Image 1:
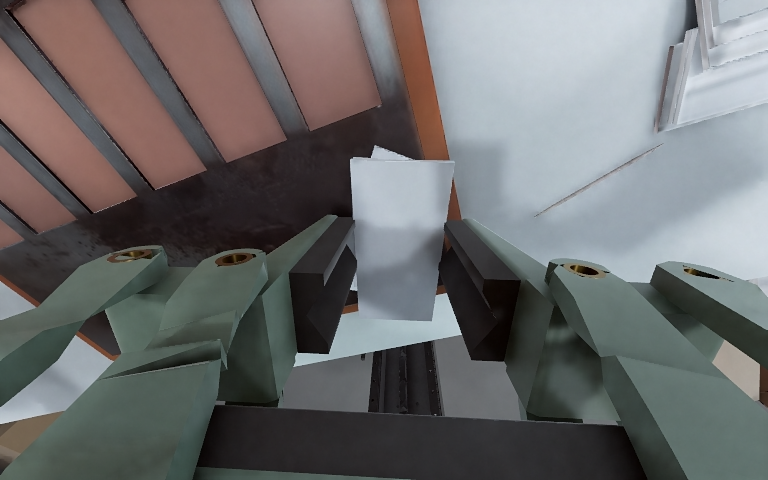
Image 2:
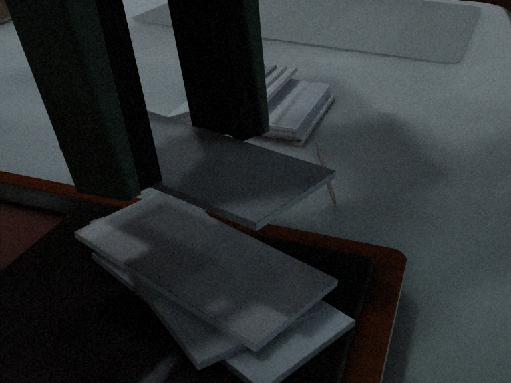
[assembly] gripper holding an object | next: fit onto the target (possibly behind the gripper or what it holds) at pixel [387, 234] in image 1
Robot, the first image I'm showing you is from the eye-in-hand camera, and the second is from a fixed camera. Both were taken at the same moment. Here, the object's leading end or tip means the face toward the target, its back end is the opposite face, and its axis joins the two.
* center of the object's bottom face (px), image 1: (398, 252)
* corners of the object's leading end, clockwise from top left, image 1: (350, 158), (453, 160), (431, 318), (359, 315)
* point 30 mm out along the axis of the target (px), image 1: (384, 270)
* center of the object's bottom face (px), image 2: (191, 162)
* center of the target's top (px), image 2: (198, 254)
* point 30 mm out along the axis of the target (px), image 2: (195, 162)
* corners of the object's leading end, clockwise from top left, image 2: (59, 149), (146, 116), (335, 177), (256, 231)
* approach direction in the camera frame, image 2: [-0.02, 0.87, 0.49]
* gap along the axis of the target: 25.8 mm
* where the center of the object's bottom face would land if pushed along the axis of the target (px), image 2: (194, 238)
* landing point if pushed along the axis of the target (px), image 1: (398, 223)

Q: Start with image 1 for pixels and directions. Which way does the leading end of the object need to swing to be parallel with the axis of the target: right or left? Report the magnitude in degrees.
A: 0 degrees

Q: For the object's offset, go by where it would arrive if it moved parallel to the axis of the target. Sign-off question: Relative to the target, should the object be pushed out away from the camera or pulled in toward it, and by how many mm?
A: Out away from the camera, 6.9 mm

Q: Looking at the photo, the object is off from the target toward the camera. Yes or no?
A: Yes

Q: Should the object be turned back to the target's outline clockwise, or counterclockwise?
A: clockwise

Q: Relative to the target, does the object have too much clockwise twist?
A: No.

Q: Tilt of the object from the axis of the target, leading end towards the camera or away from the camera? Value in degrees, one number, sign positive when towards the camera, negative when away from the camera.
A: -1

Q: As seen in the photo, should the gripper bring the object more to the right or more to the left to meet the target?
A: It should bring it more to the left.

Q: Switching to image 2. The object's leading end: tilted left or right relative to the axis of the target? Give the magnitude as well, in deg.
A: 1 degree right
